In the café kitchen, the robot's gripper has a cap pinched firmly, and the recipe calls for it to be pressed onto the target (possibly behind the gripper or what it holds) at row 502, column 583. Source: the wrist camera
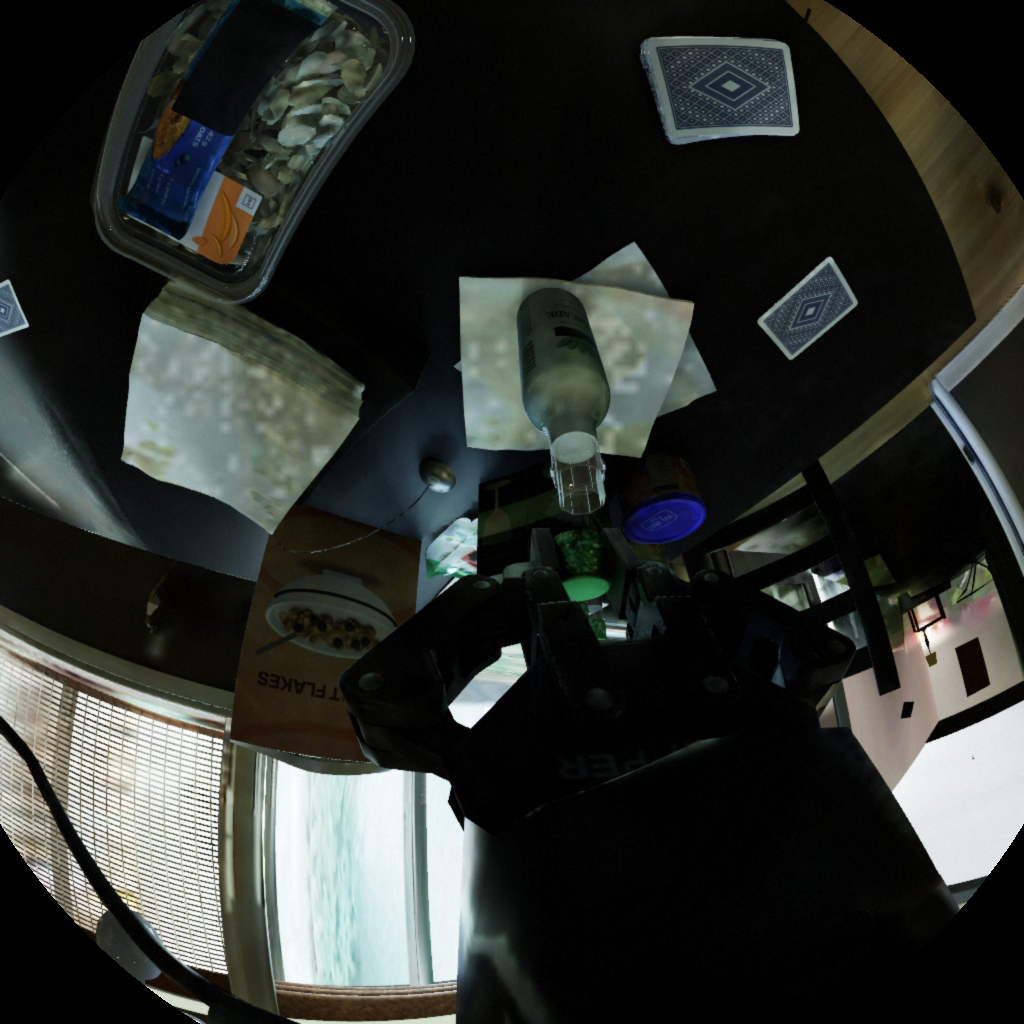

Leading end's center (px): (575, 546)
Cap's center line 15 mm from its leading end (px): (580, 578)
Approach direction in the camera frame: [-0.02, -0.83, 0.55]
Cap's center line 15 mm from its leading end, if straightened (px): (579, 579)
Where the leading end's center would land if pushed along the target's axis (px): (570, 504)
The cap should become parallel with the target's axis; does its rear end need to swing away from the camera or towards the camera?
Away
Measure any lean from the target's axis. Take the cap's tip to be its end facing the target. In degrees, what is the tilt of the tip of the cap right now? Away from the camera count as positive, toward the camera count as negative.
+1.9°
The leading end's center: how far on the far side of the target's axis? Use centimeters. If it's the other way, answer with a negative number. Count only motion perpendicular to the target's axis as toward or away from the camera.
0.02
